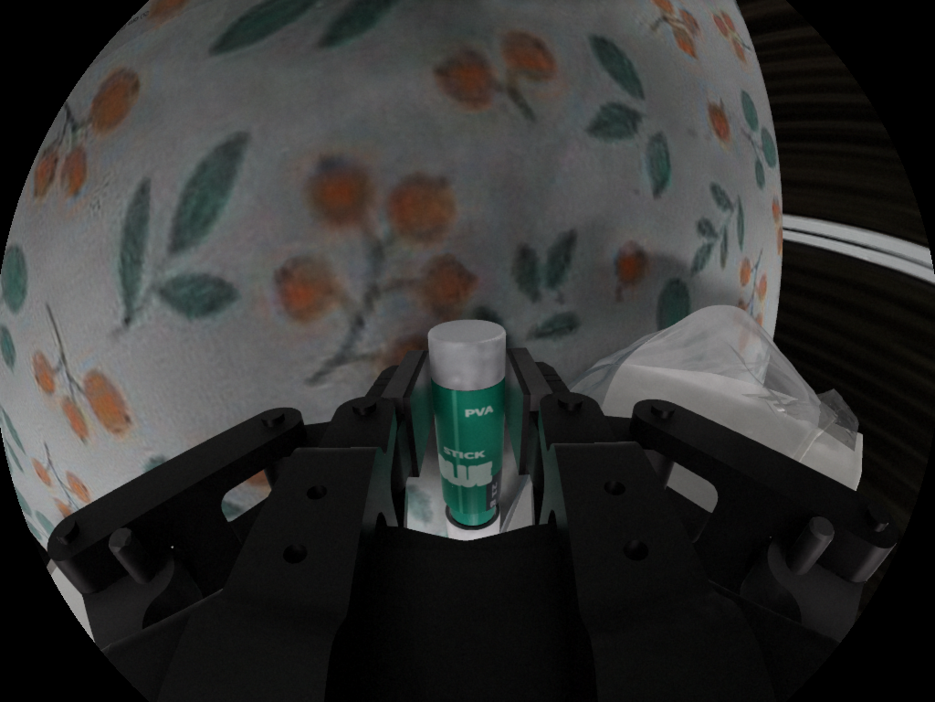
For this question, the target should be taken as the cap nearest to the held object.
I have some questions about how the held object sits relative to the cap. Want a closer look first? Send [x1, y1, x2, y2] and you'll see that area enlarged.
[320, 380, 570, 630]
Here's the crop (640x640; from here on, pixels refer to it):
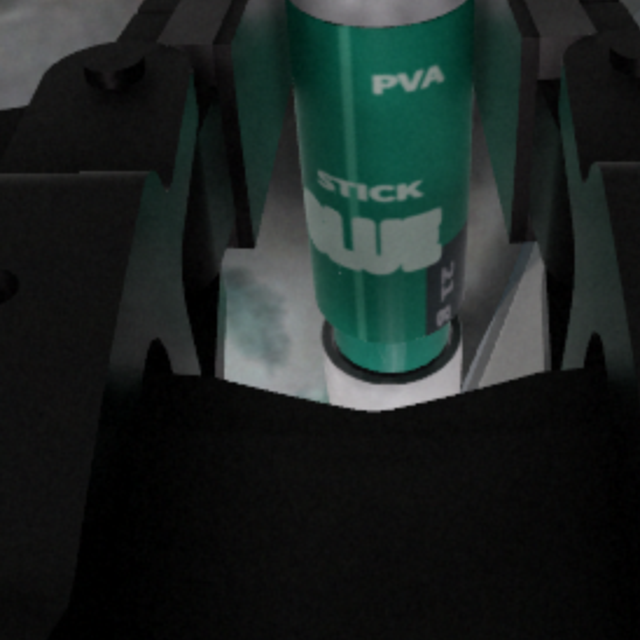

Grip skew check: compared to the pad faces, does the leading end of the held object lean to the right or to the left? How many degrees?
0°

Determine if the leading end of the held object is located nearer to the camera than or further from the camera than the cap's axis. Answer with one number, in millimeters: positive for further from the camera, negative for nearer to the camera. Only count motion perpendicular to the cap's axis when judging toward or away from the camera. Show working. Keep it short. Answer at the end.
Leading end at [391, 329], cap at [391, 330]
Gap along the axis ≈ 2.6 mm
Pushed straight in, it lands at [392, 338]
Its miss has a component of 8.0 px nearer to the camera
Scale that way ≈ 4.29 px/mm
Offset = 8.0 / 4.29 = 1.9 mm
So: -1.9

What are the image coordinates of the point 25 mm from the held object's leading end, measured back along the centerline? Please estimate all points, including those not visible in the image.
[388, 221]

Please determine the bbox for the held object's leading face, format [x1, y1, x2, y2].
[333, 288, 449, 373]

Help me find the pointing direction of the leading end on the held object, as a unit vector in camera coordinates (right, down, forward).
[0.03, 0.93, 0.37]

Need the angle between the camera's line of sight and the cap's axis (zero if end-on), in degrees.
41
